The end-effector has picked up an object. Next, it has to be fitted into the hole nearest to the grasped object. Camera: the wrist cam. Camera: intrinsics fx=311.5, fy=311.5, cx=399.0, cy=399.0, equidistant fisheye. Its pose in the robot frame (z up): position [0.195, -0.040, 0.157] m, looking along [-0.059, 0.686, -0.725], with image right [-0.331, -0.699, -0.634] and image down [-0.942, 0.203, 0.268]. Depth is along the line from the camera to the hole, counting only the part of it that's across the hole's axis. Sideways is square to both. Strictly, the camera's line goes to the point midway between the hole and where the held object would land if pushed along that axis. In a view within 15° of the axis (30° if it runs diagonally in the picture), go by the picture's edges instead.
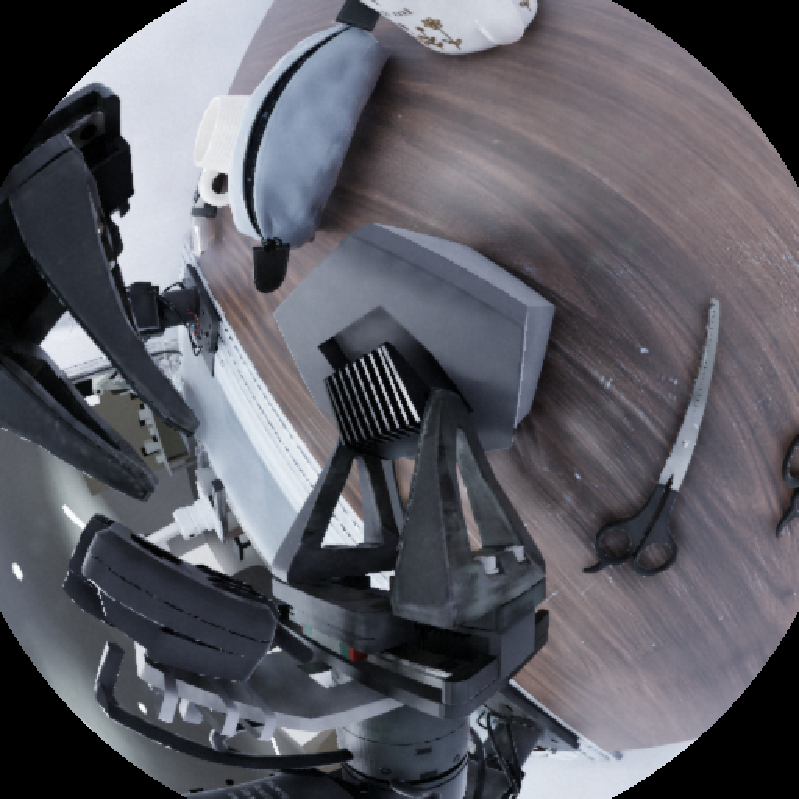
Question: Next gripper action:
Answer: Swing the object's tail end 6° away from the camera, pivoting on its leading end. Shift the object 7.7 mm left and 7.1 mm toward the camera. Then guide it straight in.

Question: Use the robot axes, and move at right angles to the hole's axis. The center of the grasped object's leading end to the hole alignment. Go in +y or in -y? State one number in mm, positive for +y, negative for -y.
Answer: -2.8

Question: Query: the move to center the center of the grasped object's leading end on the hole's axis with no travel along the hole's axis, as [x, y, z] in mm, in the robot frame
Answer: [8.9, -2.8, 4.9]

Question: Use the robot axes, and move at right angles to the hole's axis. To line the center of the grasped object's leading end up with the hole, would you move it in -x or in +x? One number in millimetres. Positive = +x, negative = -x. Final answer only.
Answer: 8.9

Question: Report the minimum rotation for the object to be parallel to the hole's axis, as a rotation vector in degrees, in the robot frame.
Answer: [-5, -2, -3]

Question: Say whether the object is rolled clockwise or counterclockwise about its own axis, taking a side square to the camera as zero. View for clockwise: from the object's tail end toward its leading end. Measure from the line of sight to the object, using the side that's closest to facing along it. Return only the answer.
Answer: Clockwise

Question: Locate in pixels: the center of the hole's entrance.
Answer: [388, 378]

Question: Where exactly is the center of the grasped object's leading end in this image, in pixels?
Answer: [393, 404]

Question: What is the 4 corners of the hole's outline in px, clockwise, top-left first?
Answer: [312, 350], [389, 299], [475, 412], [387, 431]

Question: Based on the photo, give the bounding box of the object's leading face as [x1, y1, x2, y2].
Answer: [328, 339, 466, 450]

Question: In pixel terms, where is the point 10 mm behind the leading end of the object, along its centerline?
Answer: [384, 420]

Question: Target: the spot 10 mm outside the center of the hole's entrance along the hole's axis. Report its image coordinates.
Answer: [378, 394]

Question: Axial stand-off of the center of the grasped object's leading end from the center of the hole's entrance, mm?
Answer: 5.0 mm

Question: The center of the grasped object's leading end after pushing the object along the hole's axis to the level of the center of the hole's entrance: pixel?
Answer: [397, 396]

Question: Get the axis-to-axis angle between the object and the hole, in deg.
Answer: 6
